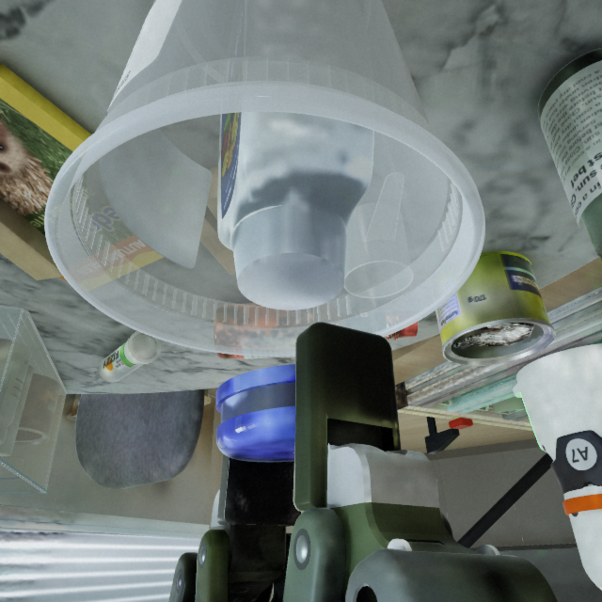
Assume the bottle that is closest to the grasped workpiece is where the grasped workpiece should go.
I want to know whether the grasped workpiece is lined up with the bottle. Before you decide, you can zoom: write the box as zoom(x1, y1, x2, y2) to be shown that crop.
zoom(140, 210, 380, 450)
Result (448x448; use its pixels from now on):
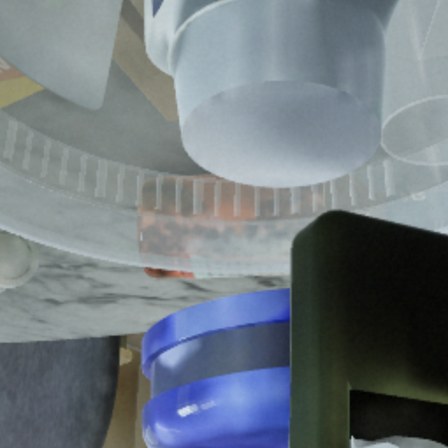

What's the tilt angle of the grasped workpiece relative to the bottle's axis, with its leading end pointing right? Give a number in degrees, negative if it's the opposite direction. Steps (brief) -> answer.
Leading end at (289, 335)
10 mm back along its center line: (295, 409)
If it were straight, that would be at (291, 408)
The difference has a component of 3.7 px right
At about 7.57 px/mm, that's 3.7 / 7.57 = 0.5 mm
Its back end leans asin(0.5 / 10) = 3° that way, so its leading end points left
Answer: -3

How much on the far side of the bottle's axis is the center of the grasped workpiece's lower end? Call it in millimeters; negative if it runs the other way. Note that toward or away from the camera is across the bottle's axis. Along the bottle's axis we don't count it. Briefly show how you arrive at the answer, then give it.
Leading end at (289, 335), bottle at (282, 139)
Gap along the axis ≈ 30.0 mm
Pushed straight on, it lands at (285, 149)
Its miss has a component of 9.3 px to the far side
Scale that way ≈ 3.41 px/mm
Offset = 9.3 / 3.41 = 2.7 mm
Answer: 2.7

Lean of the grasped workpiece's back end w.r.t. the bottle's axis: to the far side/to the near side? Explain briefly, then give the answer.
If it were straight, the grasped workpiece would be seen about 71° from end-on
It's seen about 74° from end-on
Its back end leans 74 - 71 = 3° to the far side, so its leading end points to the near side
Answer: far side

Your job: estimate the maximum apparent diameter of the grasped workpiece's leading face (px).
294 px

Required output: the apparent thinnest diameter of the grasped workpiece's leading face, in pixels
84 px

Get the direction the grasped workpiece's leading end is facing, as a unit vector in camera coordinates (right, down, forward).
[-0.08, -0.89, 0.45]
